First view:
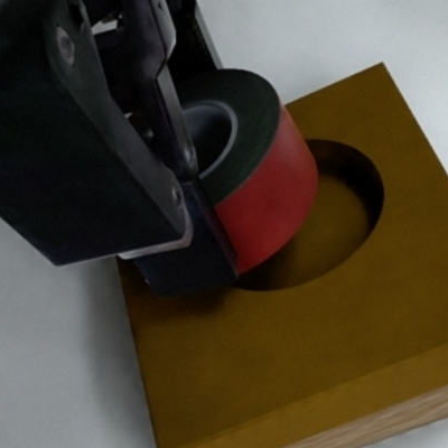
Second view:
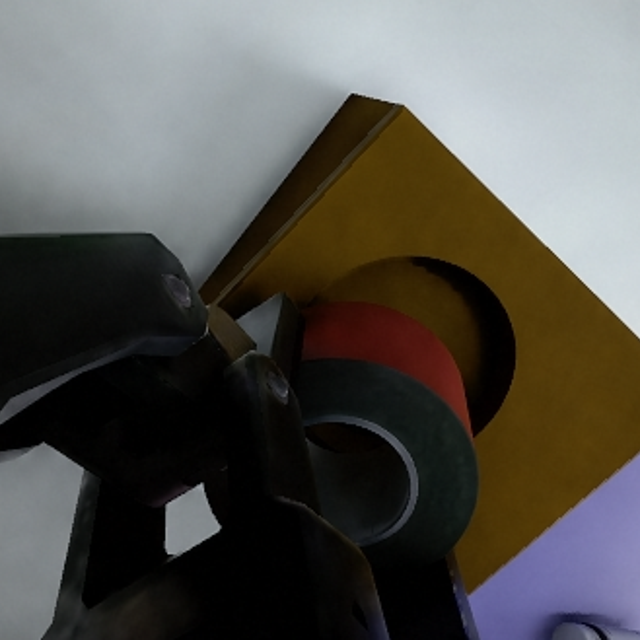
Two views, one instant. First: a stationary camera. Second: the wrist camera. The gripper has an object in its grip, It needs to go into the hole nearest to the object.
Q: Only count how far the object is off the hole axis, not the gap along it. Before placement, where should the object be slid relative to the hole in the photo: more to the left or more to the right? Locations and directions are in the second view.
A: It should be slid more to the right.
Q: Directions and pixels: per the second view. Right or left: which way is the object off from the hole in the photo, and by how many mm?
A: Left, 13.5 mm
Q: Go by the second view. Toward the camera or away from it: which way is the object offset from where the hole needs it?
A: Away
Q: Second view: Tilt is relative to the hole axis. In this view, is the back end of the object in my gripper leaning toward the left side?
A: Yes
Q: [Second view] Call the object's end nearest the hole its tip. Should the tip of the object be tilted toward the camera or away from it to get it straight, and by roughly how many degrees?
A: Away from the camera, 3°
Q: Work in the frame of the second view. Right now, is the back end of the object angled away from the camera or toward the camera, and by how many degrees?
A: Away from the camera, 3 degrees
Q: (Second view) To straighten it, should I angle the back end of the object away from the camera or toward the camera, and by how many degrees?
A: Toward the camera, 3 degrees
